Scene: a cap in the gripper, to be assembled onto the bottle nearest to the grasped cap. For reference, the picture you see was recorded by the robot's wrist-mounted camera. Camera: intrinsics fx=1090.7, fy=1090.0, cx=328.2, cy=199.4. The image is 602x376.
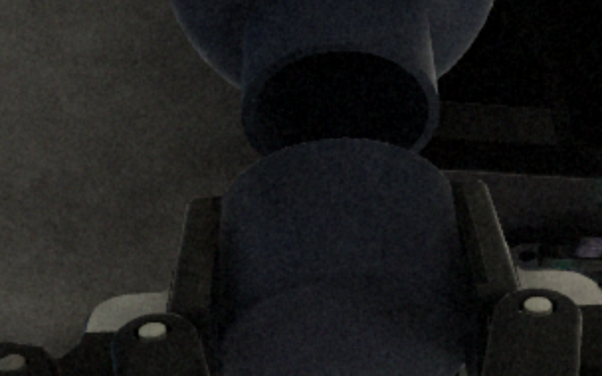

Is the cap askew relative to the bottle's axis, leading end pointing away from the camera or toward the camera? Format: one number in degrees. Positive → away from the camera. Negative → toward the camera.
-1
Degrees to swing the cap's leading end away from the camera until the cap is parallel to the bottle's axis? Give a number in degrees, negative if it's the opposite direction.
1
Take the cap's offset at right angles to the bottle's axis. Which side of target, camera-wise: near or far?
Far.
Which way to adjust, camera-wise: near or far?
Near.
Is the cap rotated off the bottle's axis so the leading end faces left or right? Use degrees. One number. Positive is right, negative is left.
-1
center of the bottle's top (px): (340, 117)
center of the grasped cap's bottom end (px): (337, 215)
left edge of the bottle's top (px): (241, 122)
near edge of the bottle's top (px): (337, 42)
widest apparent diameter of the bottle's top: 198 px
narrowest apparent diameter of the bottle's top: 139 px
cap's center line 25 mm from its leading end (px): (345, 335)
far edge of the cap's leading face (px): (341, 283)
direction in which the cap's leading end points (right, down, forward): [-0.05, -0.77, 0.63]
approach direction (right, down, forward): [-0.03, -0.77, 0.64]
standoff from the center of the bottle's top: 18 mm
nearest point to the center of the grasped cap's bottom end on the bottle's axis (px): (344, 190)
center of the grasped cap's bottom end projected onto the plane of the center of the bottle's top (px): (334, 142)
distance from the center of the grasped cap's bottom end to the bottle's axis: 7 mm
